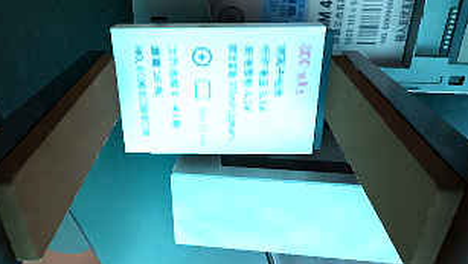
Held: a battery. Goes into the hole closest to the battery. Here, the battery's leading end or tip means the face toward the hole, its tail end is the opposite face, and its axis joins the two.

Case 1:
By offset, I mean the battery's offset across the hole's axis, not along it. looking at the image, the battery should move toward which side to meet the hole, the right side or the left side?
the right side

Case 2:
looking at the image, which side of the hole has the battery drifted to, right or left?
left

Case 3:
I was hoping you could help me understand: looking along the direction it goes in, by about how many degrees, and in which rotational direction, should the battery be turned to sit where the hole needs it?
5.1° clockwise
